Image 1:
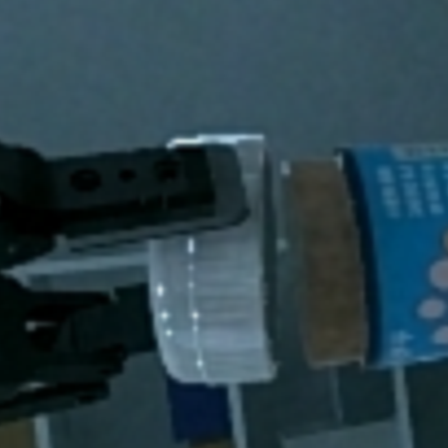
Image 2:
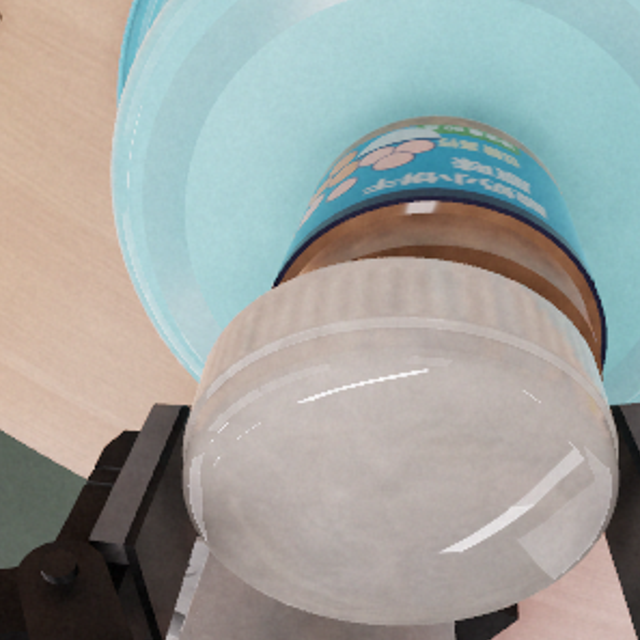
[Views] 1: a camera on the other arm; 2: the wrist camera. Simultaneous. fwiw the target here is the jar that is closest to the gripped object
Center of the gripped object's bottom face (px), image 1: [270, 257]
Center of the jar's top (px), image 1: [296, 264]
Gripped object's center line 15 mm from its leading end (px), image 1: [208, 260]
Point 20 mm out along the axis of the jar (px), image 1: [216, 273]
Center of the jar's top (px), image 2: [432, 396]
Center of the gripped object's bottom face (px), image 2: [400, 420]
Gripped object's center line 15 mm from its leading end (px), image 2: [400, 485]
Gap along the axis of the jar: 6.5 mm
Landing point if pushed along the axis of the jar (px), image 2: [402, 398]
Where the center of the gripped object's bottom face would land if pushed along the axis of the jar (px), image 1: [296, 254]
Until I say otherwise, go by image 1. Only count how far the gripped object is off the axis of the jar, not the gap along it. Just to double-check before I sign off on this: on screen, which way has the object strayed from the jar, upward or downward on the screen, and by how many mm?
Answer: Upward, 2.8 mm
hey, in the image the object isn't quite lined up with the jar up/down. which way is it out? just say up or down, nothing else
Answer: up
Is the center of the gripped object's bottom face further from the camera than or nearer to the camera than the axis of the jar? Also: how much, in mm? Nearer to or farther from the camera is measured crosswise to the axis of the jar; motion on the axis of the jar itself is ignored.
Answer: Nearer, 4.5 mm
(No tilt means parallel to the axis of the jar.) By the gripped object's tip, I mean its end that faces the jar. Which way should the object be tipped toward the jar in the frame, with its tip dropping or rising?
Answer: rising
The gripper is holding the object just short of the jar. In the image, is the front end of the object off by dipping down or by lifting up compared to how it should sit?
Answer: down
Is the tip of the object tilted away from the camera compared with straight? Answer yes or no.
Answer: no
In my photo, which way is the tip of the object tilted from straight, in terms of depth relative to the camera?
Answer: Toward the camera
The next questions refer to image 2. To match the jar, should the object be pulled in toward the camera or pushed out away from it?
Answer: Pulled in
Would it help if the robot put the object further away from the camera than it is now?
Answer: No
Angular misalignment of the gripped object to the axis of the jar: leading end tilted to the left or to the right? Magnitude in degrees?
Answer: Left, 4°
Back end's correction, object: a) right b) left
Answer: b
